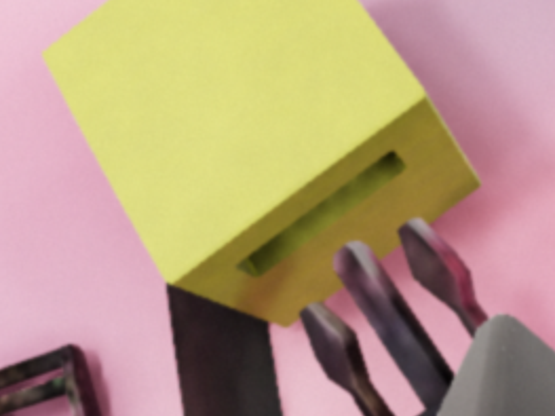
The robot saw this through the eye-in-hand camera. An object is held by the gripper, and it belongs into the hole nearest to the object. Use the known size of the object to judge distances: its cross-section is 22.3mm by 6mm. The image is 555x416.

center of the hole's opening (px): (322, 216)
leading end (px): (345, 248)
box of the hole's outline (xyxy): [232, 149, 408, 278]
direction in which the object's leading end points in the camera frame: [-0.56, -0.79, 0.24]
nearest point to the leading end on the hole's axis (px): (362, 276)
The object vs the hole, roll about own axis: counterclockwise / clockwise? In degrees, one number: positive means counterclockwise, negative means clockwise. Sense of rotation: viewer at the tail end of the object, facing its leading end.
+21
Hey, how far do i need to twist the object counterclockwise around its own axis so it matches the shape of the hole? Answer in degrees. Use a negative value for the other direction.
-21
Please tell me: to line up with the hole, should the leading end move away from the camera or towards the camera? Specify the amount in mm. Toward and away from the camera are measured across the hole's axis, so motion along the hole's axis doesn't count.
away, 13.1 mm
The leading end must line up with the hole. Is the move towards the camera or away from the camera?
away
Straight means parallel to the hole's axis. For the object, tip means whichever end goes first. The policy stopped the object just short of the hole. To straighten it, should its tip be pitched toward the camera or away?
Its tip should be pitched away from the camera.
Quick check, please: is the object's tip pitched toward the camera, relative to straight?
Yes
